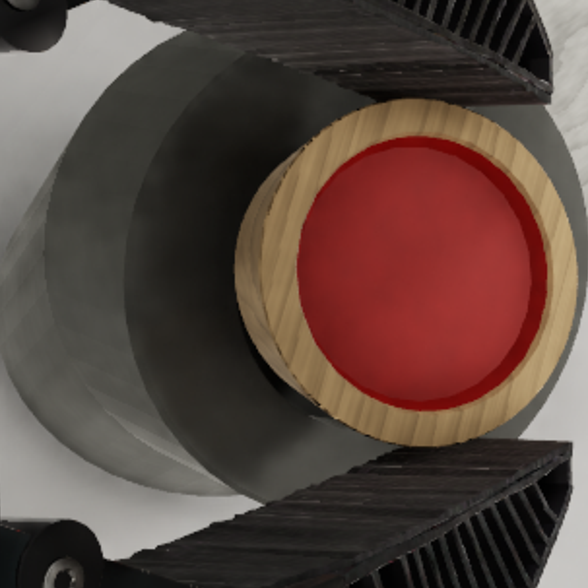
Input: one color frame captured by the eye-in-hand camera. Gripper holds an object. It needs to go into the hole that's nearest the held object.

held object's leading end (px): (377, 275)
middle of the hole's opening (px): (395, 276)
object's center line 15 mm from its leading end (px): (429, 274)
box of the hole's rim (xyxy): [236, 115, 526, 430]
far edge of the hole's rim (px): (519, 310)
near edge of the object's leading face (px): (234, 238)
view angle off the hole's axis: 34 deg

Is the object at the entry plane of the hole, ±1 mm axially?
no
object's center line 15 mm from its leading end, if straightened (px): (434, 290)
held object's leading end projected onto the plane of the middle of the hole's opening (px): (344, 266)

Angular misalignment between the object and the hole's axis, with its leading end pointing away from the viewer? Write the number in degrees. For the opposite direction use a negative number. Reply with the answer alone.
6

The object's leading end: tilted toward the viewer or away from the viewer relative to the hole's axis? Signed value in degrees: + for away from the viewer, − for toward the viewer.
6

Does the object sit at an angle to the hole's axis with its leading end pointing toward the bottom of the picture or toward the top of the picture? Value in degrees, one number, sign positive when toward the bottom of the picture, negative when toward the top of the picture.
8

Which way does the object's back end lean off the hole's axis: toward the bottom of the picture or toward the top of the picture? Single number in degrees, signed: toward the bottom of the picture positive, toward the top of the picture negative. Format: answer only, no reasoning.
-8

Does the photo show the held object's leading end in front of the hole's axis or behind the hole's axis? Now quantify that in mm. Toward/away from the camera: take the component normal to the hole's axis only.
in front, 9.6 mm

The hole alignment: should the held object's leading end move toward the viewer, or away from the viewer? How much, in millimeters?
away, 9.6 mm
